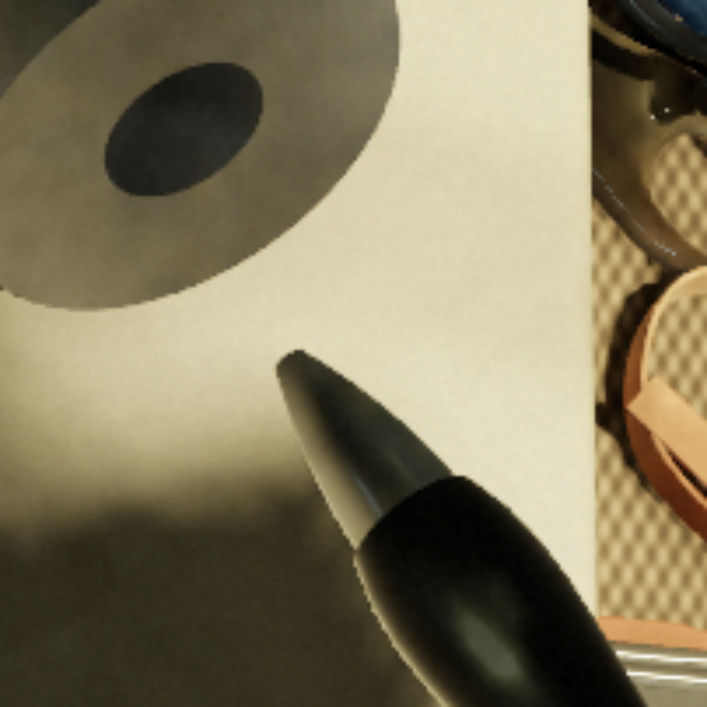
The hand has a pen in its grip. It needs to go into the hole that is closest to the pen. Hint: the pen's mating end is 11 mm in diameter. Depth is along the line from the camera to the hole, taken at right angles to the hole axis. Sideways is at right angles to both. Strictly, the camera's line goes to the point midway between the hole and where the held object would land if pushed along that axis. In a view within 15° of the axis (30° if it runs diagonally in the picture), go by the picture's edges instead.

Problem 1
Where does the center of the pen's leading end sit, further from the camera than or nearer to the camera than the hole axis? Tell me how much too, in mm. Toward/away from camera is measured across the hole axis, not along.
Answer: further, 5.3 mm

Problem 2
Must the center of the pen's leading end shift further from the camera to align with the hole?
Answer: no

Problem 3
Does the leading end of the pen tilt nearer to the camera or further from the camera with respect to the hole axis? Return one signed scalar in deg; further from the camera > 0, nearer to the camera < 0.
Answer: -11

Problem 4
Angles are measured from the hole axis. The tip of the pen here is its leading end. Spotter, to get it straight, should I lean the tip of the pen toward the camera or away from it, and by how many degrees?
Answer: Away from the camera, 11°

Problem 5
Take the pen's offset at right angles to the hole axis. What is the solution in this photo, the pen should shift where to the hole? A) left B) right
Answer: B

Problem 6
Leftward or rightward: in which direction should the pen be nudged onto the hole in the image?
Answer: Rightward
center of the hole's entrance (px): x=184, y=130
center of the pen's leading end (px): x=287, y=357
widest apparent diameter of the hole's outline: 179 px
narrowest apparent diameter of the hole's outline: 108 px
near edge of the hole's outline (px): x=153, y=85
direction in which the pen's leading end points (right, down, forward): [-0.50, -0.69, 0.52]
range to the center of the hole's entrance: 38.1 cm
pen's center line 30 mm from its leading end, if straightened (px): x=486, y=647
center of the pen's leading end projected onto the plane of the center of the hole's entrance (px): x=171, y=189
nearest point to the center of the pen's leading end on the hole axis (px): x=301, y=298
